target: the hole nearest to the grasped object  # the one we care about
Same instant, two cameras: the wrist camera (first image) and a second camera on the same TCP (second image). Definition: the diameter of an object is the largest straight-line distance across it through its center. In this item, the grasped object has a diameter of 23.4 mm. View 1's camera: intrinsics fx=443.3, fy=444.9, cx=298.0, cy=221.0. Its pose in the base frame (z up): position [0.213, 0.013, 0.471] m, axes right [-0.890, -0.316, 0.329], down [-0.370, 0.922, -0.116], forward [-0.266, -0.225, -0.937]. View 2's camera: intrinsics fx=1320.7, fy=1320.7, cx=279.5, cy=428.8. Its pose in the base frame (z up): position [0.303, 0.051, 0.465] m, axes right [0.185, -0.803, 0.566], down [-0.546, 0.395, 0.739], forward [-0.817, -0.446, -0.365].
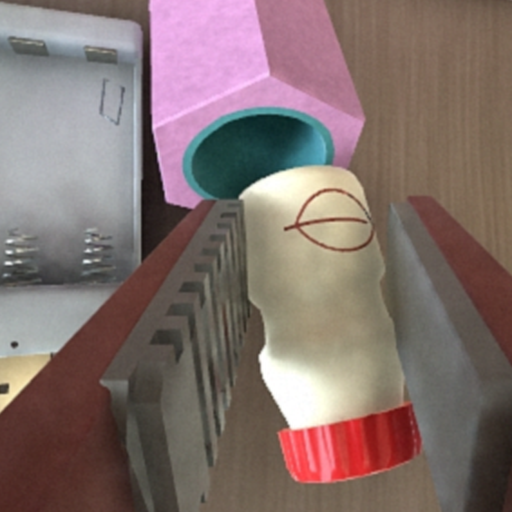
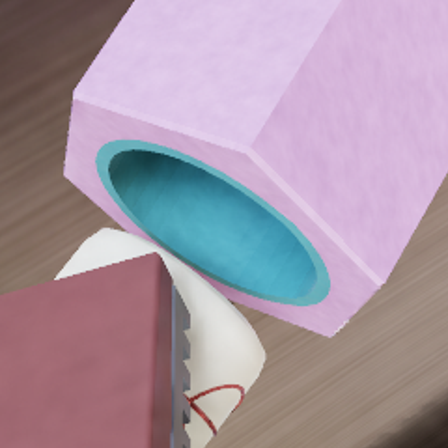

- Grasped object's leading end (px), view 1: (296, 192)
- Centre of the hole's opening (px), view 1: (260, 164)
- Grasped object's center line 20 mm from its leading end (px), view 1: (320, 300)
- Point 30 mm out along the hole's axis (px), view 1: (288, 325)
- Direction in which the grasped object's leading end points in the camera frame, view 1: [-0.20, -0.91, 0.36]
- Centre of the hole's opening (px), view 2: (211, 227)
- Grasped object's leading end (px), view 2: (188, 289)
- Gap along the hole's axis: 5 mm
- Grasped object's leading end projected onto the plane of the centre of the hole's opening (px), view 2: (210, 252)
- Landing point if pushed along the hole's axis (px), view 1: (291, 171)
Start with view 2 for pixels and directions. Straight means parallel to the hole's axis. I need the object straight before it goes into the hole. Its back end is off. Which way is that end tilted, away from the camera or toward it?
Away from the camera.
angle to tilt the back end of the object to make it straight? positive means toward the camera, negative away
+8°
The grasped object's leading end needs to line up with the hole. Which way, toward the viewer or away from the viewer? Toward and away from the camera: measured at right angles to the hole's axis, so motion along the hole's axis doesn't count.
Toward
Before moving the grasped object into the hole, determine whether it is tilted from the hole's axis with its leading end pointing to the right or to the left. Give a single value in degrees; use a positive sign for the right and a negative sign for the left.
6
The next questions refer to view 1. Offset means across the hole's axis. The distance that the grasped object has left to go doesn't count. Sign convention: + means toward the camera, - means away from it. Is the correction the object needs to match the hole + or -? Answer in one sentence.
The correction is +.
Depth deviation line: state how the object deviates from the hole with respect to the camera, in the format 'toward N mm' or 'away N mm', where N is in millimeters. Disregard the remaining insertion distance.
away 4 mm
